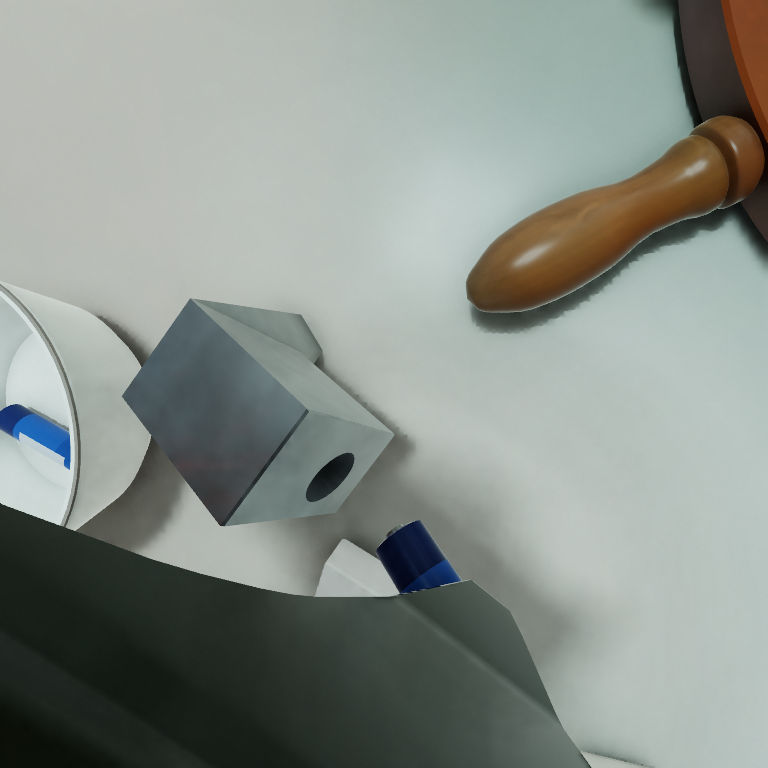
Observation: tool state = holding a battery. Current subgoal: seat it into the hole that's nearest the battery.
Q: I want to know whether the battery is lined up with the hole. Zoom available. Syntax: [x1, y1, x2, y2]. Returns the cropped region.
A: [240, 400, 460, 620]
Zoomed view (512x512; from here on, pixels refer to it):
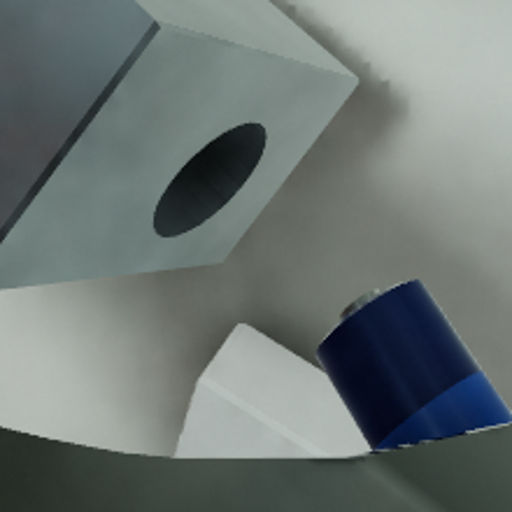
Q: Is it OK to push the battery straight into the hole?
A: Not yet. Swing the battery's tail end 12° right, pivoting on its leading end. Move the battery 2.1 mm left. Then slide it straight in.
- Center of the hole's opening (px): x=211, y=180
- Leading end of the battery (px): x=359, y=303
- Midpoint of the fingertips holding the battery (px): x=446, y=475
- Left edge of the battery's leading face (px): x=315, y=335
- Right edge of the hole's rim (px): x=264, y=127
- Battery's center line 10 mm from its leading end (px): x=411, y=383
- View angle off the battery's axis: 78°
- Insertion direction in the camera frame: [-0.70, -0.57, 0.43]
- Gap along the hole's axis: 23.1 mm
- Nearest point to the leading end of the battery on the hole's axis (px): x=346, y=317
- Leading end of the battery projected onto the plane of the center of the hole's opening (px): x=224, y=167
